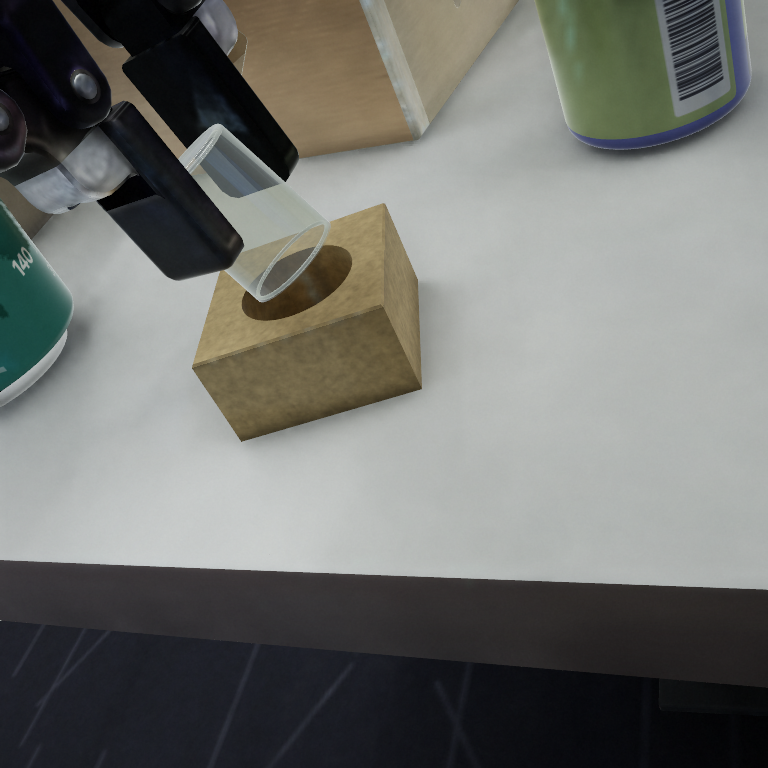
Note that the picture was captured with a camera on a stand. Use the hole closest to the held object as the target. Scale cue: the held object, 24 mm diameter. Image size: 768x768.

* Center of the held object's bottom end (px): (293, 261)
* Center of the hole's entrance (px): (296, 281)
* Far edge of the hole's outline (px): (283, 257)
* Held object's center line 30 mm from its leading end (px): (190, 168)
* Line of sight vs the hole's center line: 62.7°
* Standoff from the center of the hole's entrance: 5.0 mm
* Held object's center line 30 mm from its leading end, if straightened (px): (231, 144)
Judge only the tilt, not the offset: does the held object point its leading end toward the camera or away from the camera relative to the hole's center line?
Toward
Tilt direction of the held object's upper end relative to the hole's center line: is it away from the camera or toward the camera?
Away
